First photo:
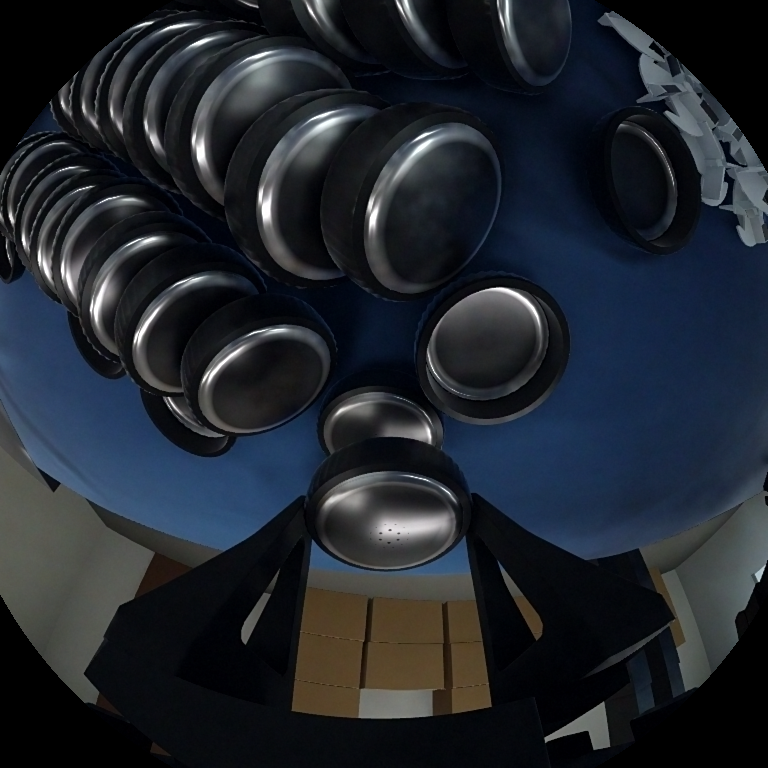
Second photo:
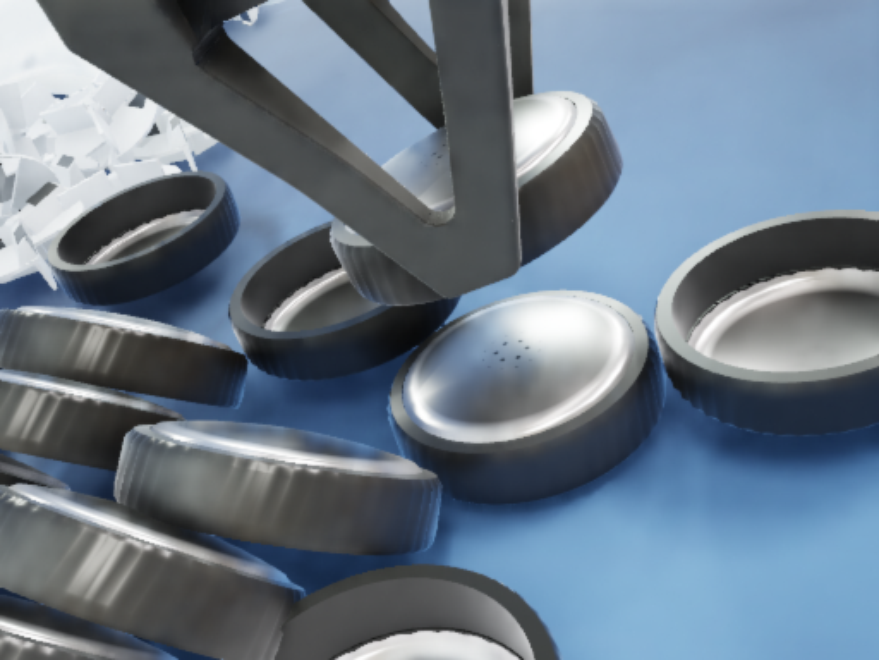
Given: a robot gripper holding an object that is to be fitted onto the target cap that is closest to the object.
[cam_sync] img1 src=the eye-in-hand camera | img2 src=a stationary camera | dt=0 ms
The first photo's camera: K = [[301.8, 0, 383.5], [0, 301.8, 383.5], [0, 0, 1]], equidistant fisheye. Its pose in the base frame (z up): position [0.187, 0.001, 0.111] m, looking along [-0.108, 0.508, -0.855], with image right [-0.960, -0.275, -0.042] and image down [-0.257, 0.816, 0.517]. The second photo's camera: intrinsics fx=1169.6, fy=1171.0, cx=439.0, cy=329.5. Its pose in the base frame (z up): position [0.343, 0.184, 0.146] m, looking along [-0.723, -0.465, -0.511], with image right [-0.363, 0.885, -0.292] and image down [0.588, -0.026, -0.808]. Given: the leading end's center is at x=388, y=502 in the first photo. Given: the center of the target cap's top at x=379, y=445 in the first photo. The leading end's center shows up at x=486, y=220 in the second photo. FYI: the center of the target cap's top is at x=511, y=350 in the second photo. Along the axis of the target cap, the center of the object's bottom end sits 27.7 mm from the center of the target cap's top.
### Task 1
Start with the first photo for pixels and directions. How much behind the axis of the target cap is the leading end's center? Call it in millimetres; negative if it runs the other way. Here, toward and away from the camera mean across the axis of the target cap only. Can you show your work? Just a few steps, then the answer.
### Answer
The first photo: leading end at x=388, y=502, target cap at x=379, y=445
The second photo: leading end at x=486, y=220, target cap at x=511, y=350
Let g be the gap along the axis, d the offset away from the first photo's camera, and s the offset to the right in the first photo
s ≈ 4.7 mm
In the first photo it looks 20.3 mm out along the axis: 0.68 g + 0.73 d - 0.02 s = 20.3
In the second photo it looks 25.4 mm out along the axis: 0.84 g - 0.15 d + 0.52 s = 25.4
Solving: g = 27.7 mm, d = 2.1 mm
Answer: 2.1
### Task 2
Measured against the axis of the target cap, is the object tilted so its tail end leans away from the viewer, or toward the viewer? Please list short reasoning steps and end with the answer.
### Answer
If it were straight, the object would be seen about 54° from end-on
It's seen about 44° from end-on
Its tail end leans 54 - 44 = 10° toward the viewer, so its leading end points away from the viewer
Answer: toward
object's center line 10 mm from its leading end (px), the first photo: x=388, y=522
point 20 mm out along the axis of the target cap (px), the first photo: x=376, y=481
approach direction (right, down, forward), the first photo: [0.04, -0.52, 0.85]
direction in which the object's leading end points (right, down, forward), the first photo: [-0.02, -0.37, 0.93]
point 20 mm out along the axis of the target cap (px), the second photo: x=484, y=268
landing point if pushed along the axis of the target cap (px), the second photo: x=522, y=335
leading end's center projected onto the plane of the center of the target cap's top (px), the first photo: x=390, y=449
